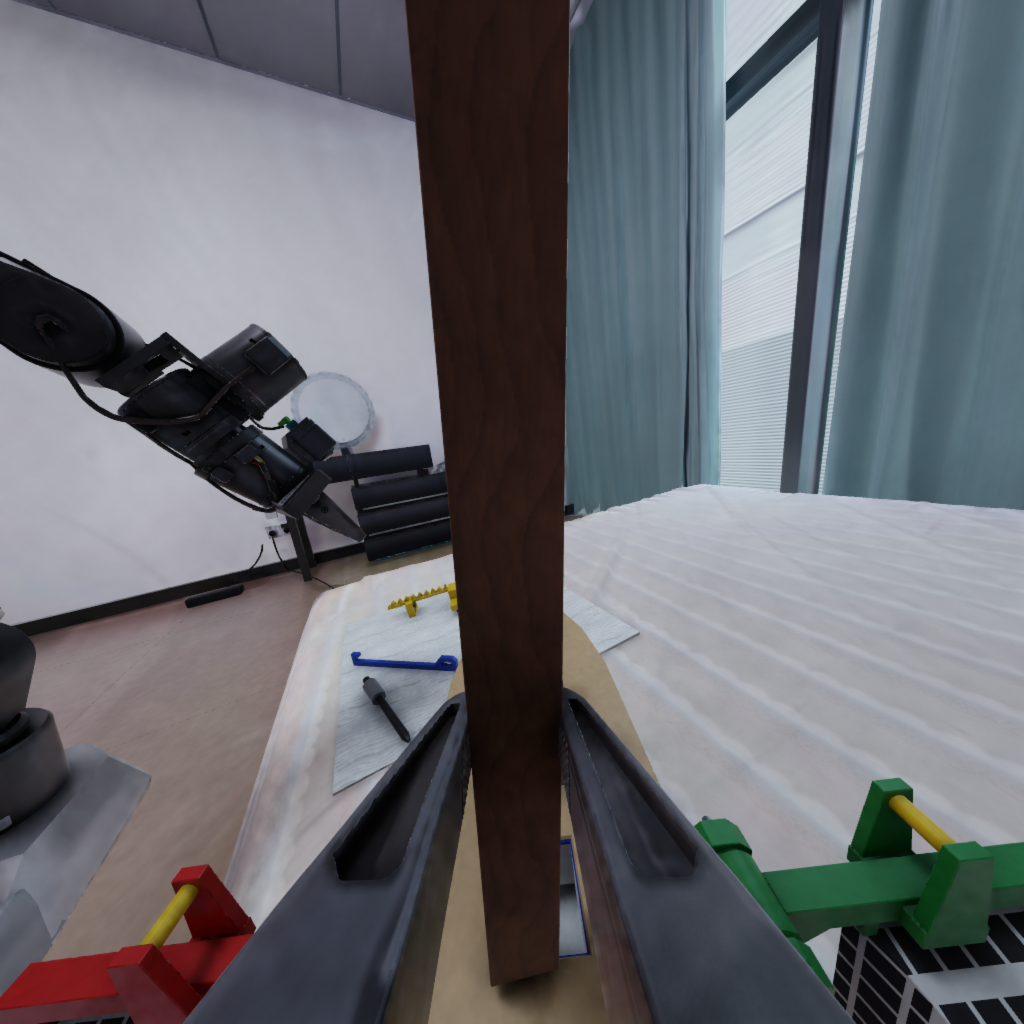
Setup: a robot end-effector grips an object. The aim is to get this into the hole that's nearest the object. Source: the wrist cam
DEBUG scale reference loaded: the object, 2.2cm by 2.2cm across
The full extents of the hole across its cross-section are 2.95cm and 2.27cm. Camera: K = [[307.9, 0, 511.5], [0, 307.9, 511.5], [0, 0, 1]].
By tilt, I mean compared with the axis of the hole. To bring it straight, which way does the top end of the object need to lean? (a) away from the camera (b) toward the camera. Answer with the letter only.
a
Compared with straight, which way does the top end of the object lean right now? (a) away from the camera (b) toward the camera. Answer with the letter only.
b
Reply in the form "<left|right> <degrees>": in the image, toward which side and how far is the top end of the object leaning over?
right 5.3
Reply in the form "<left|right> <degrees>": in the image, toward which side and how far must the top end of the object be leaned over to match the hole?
left 5.3
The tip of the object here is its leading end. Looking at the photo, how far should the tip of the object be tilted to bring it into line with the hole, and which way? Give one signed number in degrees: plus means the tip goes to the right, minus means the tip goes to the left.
5.3°
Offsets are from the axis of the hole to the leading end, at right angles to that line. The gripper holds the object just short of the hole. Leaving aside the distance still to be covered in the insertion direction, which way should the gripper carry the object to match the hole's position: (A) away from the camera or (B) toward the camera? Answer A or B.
A
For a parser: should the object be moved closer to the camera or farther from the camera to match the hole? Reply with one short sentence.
It should be moved farther from the camera.
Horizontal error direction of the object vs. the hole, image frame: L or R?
L
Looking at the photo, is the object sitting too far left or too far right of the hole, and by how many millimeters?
Too far left, 12.3 mm
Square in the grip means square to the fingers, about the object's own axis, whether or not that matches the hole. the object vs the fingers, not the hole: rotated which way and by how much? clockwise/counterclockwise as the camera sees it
counterclockwise, 7.9°
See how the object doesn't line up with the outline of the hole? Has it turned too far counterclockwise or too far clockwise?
counterclockwise
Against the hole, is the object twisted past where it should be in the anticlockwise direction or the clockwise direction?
anticlockwise
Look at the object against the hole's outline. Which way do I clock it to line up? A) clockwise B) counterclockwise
A
